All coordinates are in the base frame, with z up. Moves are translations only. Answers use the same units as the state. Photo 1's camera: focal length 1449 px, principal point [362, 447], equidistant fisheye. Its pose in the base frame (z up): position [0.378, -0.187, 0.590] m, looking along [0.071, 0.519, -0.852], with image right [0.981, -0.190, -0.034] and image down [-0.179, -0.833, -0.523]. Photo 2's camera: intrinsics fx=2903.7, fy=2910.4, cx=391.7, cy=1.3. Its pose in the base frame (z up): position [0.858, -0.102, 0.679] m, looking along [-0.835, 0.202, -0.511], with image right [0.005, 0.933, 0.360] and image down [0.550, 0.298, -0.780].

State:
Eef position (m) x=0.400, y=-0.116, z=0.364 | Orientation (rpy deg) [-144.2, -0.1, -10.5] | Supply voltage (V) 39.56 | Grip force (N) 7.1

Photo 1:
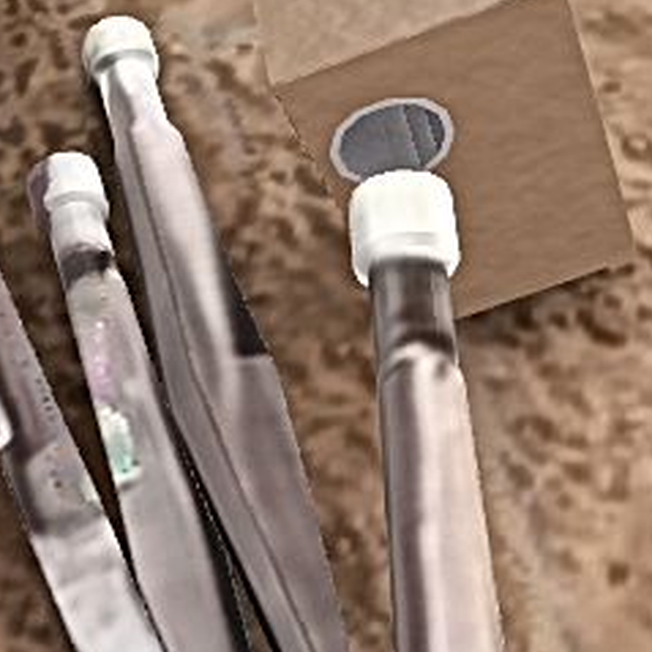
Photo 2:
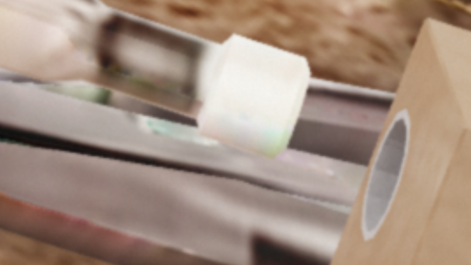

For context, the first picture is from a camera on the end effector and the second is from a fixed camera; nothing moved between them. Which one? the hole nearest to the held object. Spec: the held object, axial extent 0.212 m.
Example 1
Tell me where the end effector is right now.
x=0.400, y=-0.116, z=0.364
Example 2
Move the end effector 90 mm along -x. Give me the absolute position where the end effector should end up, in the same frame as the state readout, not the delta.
x=0.310, y=-0.116, z=0.364
